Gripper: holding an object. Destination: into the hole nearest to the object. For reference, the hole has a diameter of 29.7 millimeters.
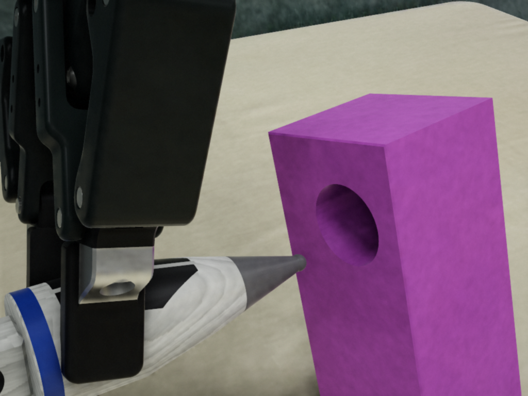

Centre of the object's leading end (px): x=305, y=260
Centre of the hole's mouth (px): x=345, y=225
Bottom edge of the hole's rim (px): x=366, y=265
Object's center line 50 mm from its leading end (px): x=173, y=304
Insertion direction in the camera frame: [0.77, -0.34, 0.54]
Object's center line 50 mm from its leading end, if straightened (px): x=185, y=322
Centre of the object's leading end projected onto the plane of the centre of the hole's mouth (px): x=328, y=248

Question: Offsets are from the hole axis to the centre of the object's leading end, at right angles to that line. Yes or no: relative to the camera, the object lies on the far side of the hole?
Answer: Yes

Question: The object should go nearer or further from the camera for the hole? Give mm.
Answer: Nearer, 14.8 mm.

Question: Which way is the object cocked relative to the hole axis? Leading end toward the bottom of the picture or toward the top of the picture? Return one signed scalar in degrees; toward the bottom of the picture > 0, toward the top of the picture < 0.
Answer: +7.8

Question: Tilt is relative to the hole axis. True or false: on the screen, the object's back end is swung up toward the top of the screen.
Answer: True

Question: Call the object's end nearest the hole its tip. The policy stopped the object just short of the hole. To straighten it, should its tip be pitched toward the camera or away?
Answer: Its tip should be pitched away from the camera.

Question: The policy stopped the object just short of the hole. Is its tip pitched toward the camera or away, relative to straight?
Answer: Its tip is pitched toward the camera.

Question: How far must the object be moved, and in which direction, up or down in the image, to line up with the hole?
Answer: 4.2 mm up

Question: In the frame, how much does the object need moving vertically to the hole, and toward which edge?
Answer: 4.2 mm, toward the top edge
